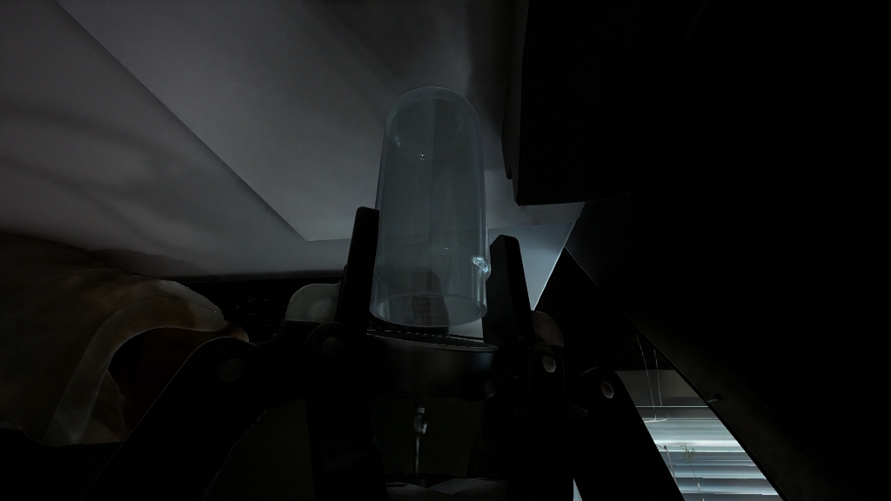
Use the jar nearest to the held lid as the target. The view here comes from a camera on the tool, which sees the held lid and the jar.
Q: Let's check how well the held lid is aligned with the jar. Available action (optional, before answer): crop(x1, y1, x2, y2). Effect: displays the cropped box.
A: crop(320, 200, 520, 400)
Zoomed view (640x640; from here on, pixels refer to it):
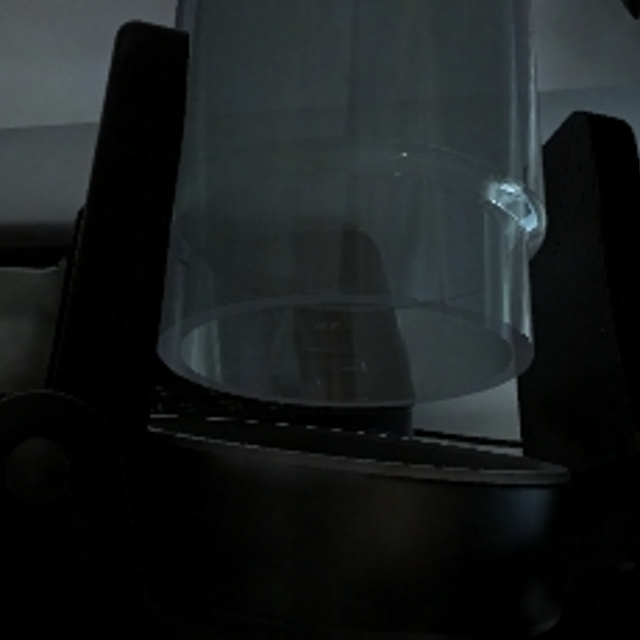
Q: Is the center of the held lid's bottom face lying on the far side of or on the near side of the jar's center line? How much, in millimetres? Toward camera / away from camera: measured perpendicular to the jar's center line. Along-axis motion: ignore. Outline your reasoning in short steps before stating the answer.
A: Leading end at [344, 441], jar at [346, 360]
Gap along the axis ≈ 8.4 mm
Pushed straight on, it lands at [346, 358]
Its miss has a component of 2.0 px to the near side
Scale that way ≈ 2.95 px/mm
Offset = 2.0 / 2.95 = 0.7 mm
=> Near side, 0.7 mm
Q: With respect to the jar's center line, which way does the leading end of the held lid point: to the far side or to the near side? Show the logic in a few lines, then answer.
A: If it were straight, the held lid would be seen about 77° from end-on
It's seen about 93° from end-on
Its back end leans 93 - 77 = 16° to the far side, so its leading end points to the near side
=> Near side
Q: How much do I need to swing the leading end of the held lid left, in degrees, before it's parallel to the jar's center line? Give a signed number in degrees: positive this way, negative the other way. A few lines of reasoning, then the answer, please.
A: Leading end at [344, 441]
10 mm back along its center line: [331, 548]
If it were straight, that would be at [341, 549]
The difference has a component of 10.5 px left
At about 10.51 px/mm, that's 10.5 / 10.51 = 1.0 mm
Its back end leans asin(1.0 / 10) = 6° that way, so its leading end points right
=> 6
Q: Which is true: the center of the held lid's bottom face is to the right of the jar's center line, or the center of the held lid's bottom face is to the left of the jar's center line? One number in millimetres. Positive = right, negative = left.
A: -0.1
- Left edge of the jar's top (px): [157, 358]
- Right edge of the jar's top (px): [533, 363]
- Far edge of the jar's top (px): [345, 409]
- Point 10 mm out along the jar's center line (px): [344, 459]
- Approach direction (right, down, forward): [0.00, -0.88, 0.47]
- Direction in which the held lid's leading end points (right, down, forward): [0.11, -0.97, 0.21]
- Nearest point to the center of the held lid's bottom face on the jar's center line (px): [345, 443]
